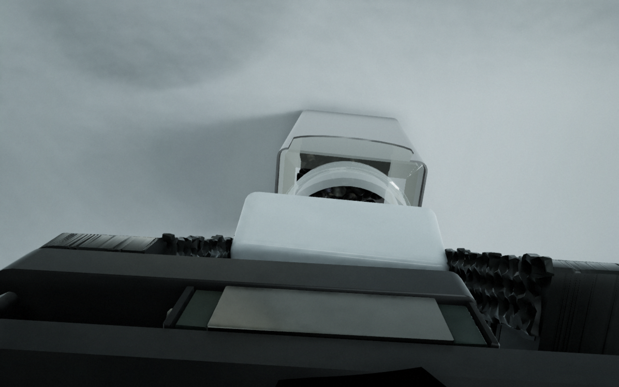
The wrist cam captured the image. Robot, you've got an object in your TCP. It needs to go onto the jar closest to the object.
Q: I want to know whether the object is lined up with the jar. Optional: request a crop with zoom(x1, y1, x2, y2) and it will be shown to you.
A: zoom(160, 47, 500, 387)
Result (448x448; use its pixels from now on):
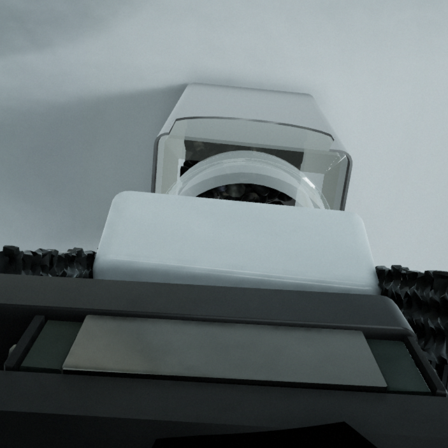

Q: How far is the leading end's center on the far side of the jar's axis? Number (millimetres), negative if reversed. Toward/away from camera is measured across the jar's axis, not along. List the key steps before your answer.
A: Leading end at (226, 292), jar at (242, 262)
Gap along the axis ≈ 12.1 mm
Pushed straight on, it lands at (228, 272)
Its miss has a component of 10.2 px farther from the camera
Scale that way ≈ 3.28 px/mm
Offset = 10.2 / 3.28 = 3.1 mm
Answer: 3.1

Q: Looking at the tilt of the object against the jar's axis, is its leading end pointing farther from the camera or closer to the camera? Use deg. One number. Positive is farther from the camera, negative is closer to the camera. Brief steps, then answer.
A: Leading end at (226, 292)
10 mm back along its center line: (225, 321)
If it were straight, that would be at (225, 311)
The difference has a component of 10.3 px farther from the camera
At about 3.6 px/mm, that's 10.3 / 3.6 = 2.9 mm
Its back end leans asin(2.9 / 10) = 17° that way, so its leading end points closer to the camera
Answer: -17

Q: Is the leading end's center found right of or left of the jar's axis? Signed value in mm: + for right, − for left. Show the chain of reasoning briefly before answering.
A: Leading end at (226, 292), jar at (242, 262)
Gap along the axis ≈ 12.1 mm
Pushed straight on, it lands at (228, 272)
Its miss has a component of 14.3 px left
Scale that way ≈ 3.61 px/mm
Offset = 14.3 / 3.61 = 4.0 mm
Answer: -4.0

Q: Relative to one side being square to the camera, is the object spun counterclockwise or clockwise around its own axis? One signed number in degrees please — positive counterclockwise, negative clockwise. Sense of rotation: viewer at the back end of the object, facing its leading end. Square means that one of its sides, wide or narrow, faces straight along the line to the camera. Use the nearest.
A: -4
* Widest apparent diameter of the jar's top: 188 px
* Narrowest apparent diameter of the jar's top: 168 px
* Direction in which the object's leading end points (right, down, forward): [0.06, -0.58, 0.81]
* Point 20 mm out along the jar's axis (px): (242, 297)
